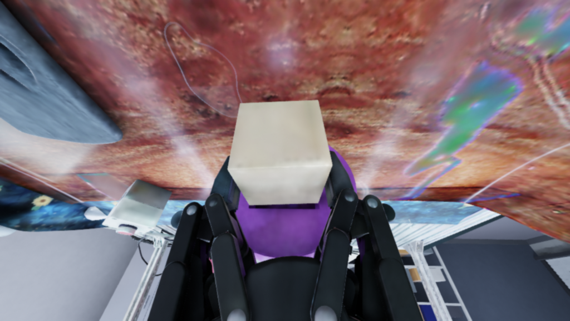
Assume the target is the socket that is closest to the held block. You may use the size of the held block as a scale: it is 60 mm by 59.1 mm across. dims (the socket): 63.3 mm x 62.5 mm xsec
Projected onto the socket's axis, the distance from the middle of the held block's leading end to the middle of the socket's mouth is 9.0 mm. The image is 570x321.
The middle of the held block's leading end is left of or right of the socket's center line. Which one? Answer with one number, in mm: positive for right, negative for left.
-1

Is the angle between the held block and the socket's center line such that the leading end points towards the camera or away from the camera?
Away

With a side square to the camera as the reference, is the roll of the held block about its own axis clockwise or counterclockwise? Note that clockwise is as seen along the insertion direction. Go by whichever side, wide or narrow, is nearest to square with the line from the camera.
Clockwise

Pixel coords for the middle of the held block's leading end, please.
(282,174)

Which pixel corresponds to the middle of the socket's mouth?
(284,179)

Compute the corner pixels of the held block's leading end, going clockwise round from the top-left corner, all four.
(254,151), (310,149), (318,203), (248,205)

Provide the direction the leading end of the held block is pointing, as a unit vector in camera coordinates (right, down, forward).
[0.03, 0.56, 0.83]

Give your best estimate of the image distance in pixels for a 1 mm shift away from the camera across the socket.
0.8

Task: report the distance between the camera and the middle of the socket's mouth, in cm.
16.9 cm

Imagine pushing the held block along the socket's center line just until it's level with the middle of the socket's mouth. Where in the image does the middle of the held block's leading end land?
(283,179)

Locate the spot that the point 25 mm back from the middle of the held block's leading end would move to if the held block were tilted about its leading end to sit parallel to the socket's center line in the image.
(281,157)
